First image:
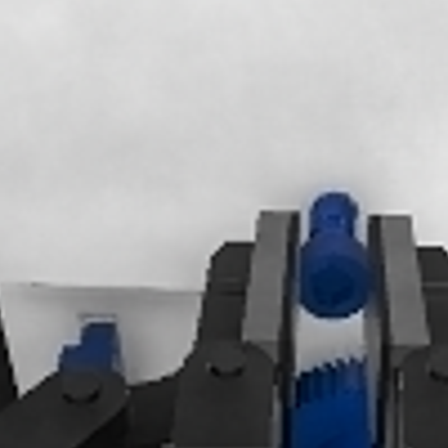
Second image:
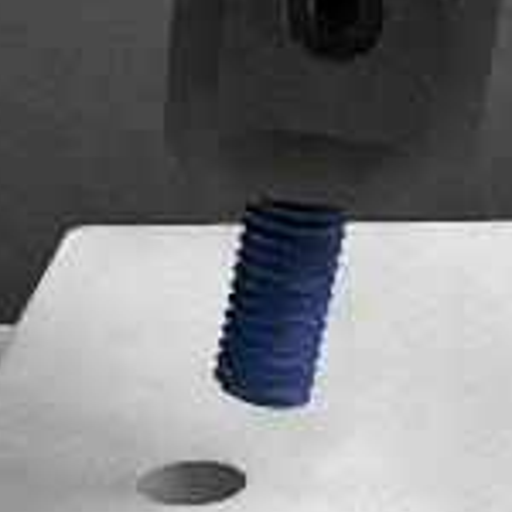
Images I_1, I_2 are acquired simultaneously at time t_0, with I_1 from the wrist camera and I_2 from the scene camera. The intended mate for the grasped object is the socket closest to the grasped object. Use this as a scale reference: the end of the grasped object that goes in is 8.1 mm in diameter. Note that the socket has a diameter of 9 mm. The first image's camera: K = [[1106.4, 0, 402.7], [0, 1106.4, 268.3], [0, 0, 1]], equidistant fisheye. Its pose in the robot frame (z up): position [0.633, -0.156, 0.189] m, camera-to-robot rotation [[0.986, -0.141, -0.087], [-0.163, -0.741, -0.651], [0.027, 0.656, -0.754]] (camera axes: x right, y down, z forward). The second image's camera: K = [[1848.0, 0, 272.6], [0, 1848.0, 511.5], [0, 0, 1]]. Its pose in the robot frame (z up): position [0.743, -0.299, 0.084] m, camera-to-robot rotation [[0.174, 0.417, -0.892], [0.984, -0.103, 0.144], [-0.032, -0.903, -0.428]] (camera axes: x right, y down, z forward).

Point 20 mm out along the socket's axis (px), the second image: [178, 250]
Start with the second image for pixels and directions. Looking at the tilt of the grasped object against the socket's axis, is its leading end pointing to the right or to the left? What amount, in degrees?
13° left
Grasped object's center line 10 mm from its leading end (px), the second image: [284, 273]
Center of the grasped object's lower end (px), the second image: [261, 387]
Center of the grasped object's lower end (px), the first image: [332, 212]
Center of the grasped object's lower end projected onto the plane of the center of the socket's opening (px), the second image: [264, 479]
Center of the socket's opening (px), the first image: [335, 211]
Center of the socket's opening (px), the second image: [191, 481]
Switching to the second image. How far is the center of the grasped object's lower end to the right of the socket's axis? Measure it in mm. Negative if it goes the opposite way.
6.1
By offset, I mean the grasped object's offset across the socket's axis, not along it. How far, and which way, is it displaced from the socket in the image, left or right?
6.1 mm right
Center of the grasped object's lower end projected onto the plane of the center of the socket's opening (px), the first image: [333, 185]
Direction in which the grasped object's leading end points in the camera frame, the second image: [-0.19, 0.88, 0.44]
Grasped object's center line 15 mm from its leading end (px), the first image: [332, 250]
